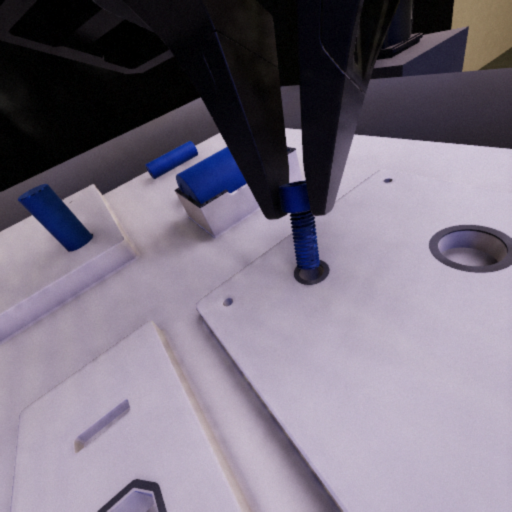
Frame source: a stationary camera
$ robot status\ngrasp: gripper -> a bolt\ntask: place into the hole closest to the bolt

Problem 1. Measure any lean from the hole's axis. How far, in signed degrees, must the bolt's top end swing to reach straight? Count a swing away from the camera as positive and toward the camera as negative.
-21°
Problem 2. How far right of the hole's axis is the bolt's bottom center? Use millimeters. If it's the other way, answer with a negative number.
0
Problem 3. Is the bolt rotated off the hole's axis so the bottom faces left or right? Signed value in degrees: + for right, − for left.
-6
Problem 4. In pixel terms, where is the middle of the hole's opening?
(311, 271)
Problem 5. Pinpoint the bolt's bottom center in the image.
(308, 265)
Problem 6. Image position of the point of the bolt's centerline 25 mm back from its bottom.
(299, 194)
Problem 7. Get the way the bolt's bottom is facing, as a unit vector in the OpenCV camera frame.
[0.18, 0.93, 0.33]
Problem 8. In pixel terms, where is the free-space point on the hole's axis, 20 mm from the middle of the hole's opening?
(300, 227)
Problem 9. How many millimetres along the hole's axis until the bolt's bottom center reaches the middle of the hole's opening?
3 mm
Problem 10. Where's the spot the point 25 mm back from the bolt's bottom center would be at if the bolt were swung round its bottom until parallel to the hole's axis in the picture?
(293, 205)
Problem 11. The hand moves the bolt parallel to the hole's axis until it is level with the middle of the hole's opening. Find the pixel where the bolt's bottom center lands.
(309, 271)
